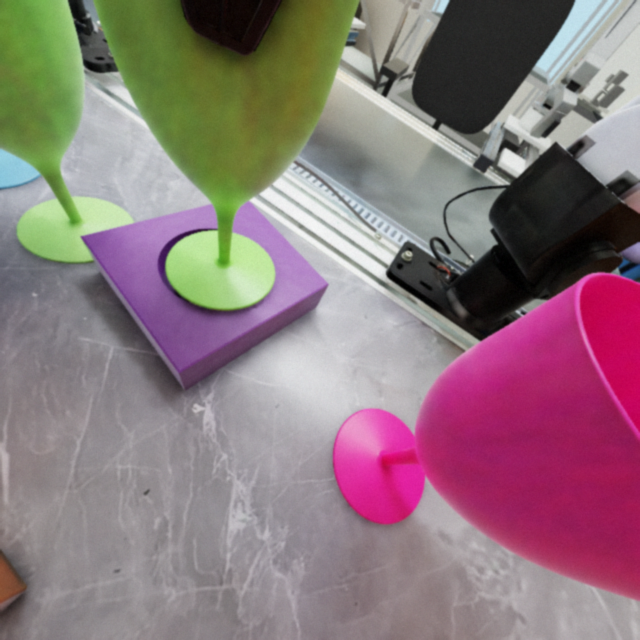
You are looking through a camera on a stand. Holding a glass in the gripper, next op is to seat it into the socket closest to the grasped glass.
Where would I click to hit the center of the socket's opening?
(216, 264)

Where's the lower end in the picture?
(224, 268)

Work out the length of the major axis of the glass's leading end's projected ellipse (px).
110

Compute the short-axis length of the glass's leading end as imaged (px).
78

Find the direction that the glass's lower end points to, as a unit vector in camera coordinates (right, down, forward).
[-0.31, 0.51, 0.80]

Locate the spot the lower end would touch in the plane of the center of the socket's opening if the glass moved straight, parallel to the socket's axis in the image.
(224, 270)

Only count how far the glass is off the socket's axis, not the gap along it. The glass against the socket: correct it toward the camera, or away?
away

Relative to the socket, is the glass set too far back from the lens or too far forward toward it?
Too far forward toward the lens, 5 mm.

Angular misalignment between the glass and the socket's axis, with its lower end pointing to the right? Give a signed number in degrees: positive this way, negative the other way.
-0.3

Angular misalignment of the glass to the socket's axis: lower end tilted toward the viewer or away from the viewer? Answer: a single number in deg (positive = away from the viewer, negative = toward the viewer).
-0.8

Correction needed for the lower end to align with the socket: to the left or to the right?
left

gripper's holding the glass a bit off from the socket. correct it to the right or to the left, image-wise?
to the left

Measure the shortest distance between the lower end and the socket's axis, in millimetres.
7
